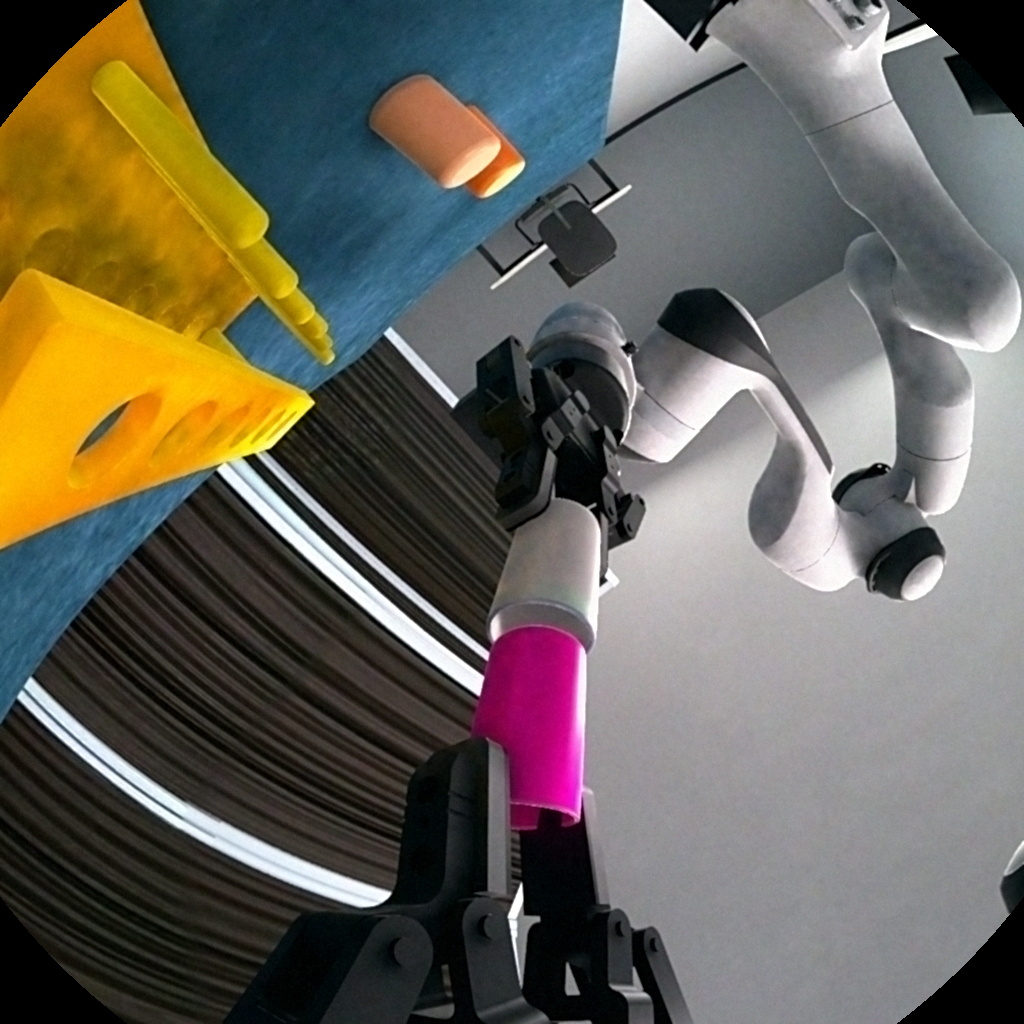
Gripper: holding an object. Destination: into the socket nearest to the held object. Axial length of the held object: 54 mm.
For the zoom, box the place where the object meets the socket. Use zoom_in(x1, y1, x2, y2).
zoom_in(390, 540, 740, 890)
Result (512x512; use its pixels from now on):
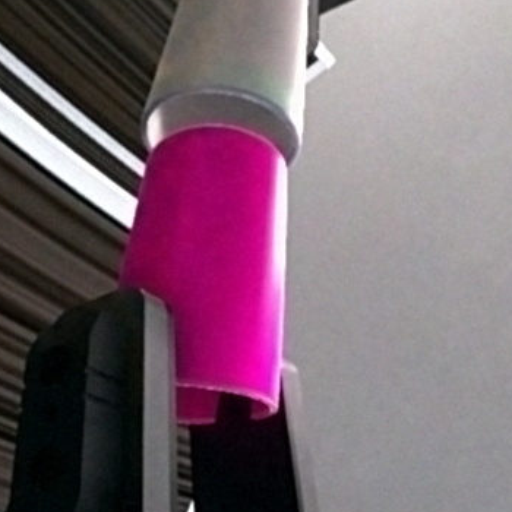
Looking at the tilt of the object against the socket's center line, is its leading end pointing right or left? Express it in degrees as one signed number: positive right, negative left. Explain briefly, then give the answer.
Leading end at (217, 158)
50 mm back along its center line: (195, 384)
If it were straight, that would be at (176, 381)
The difference has a component of 19.6 px right
At about 5.83 px/mm, that's 19.6 / 5.83 = 3.4 mm
Its back end leans asin(3.4 / 50) = 4° that way, so its leading end points left
Final answer: -4
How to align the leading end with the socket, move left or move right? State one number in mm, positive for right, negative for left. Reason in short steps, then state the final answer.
Leading end at (217, 158), socket at (219, 142)
Gap along the axis ≈ 5.6 mm
Pushed straight in, it lands at (221, 138)
Its miss has a component of 0.8 px right
Scale that way ≈ 4.53 px/mm
Offset = 0.8 / 4.53 = 0.2 mm
Final answer: -0.2
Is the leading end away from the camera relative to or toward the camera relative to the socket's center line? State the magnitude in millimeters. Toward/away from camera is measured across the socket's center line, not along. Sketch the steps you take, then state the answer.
Leading end at (217, 158), socket at (219, 142)
Gap along the axis ≈ 5.6 mm
Pushed straight in, it lands at (221, 138)
Its miss has a component of 4.3 px toward the camera
Scale that way ≈ 2.69 px/mm
Offset = 4.3 / 2.69 = 1.6 mm
Final answer: 1.6 mm toward
